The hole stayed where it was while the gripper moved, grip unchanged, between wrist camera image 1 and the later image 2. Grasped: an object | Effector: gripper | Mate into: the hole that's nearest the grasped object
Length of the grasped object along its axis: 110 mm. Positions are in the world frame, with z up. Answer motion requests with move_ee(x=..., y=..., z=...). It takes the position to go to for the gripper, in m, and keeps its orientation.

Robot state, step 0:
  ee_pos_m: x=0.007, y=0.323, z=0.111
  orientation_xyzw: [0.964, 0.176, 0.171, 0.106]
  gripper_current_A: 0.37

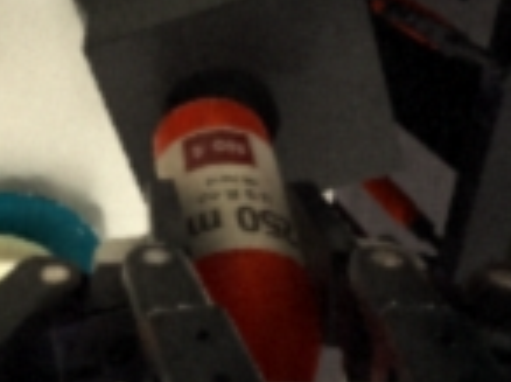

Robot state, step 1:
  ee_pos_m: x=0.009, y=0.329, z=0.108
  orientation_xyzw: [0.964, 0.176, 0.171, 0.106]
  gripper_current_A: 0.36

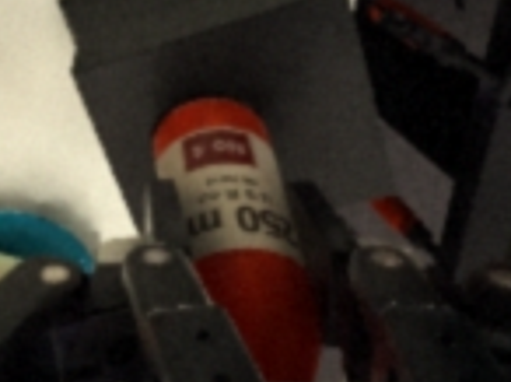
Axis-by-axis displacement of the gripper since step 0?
x=0.002, y=0.006, z=-0.003
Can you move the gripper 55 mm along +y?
move_ee(x=0.009, y=0.384, z=0.108)
